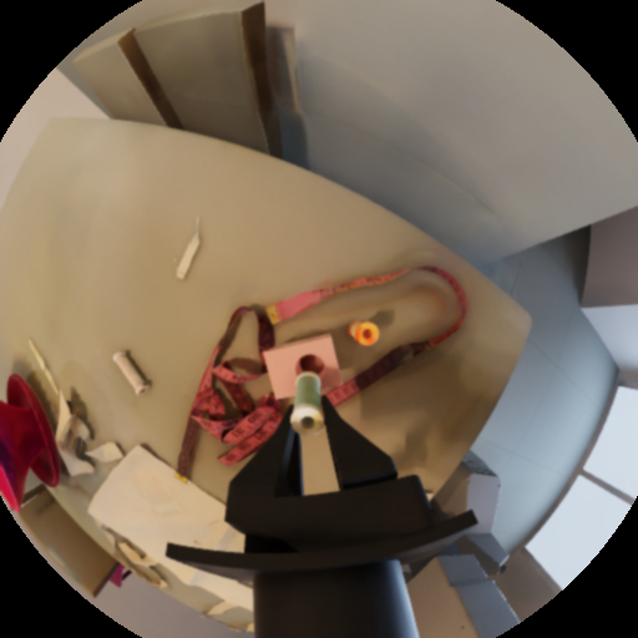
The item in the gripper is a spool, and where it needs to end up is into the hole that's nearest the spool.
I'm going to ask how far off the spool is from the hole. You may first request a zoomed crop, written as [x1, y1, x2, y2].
[240, 310, 370, 440]
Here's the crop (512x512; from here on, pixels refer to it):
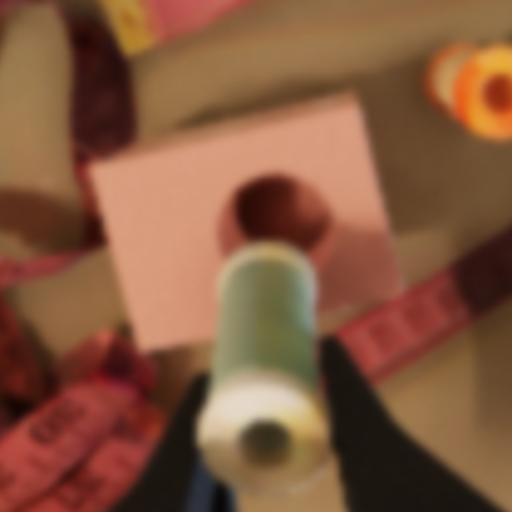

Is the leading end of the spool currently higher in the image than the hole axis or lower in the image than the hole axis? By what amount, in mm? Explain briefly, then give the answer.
Leading end at [267, 284], hole at [276, 232]
Gap along the axis ≈ 12.8 mm
Pushed straight in, it lands at [271, 269]
Its miss has a component of 36.9 px down in the image
Scale that way ≈ 4.95 px/mm
Offset = 36.9 / 4.95 = 7.5 mm
So: 7.5 mm lower

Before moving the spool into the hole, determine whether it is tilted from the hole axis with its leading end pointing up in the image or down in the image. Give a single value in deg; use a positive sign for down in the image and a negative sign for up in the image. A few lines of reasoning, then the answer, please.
Leading end at [267, 284]
50 mm back along its center line: [265, 420]
If it were straight, that would be at [242, 369]
The difference has a component of 52.1 px down in the image
At about 6.74 px/mm, that's 52.1 / 6.74 = 7.7 mm
Its back end leans asin(7.7 / 50) = 9° that way, so its leading end points up in the image
So: -9

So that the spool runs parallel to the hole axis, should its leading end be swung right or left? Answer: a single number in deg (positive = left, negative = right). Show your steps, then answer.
Leading end at [267, 284]
50 mm back along its center line: [265, 420]
If it were straight, that would be at [242, 369]
The difference has a component of 21.8 px right
At about 7.31 px/mm, that's 21.8 / 7.31 = 3.0 mm
Its back end leans asin(3.0 / 50) = 3° that way, so its leading end points left
So: -3

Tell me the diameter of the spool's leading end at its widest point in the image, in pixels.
97

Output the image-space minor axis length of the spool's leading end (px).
89

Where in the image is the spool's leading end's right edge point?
[316, 283]

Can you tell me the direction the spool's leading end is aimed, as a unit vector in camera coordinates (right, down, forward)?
[-0.03, -0.14, 0.99]

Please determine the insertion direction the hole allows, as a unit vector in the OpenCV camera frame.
[0.03, 0.02, 1.00]

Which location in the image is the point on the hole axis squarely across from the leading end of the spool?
[271, 245]
